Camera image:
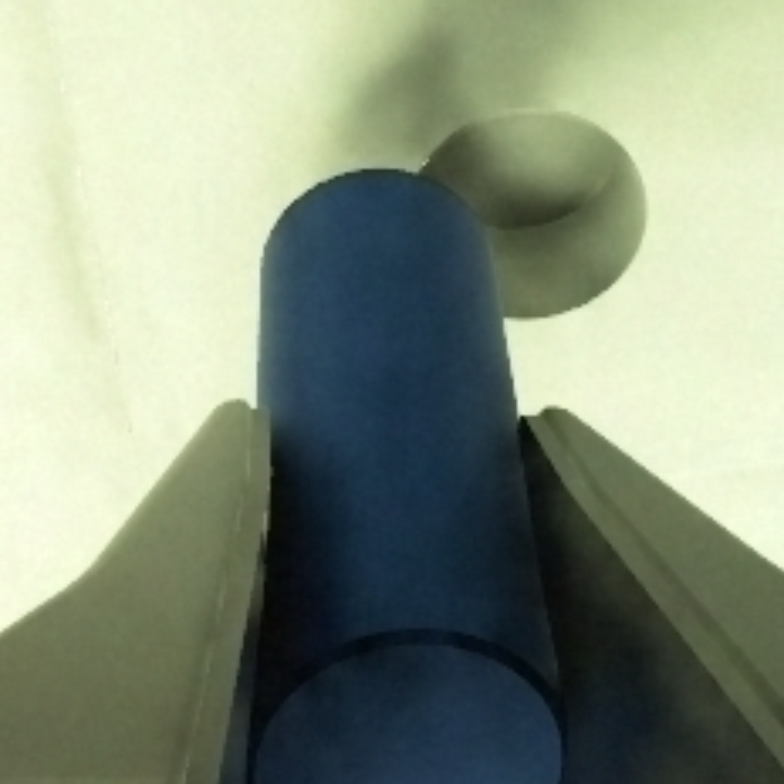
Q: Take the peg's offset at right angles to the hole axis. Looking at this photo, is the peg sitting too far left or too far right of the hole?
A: It's sitting too far left.
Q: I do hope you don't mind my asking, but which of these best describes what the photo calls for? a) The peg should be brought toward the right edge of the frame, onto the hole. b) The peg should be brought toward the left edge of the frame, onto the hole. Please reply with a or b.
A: a
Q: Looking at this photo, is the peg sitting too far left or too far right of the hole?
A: It's sitting too far left.
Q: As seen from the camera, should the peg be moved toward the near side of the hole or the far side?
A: far
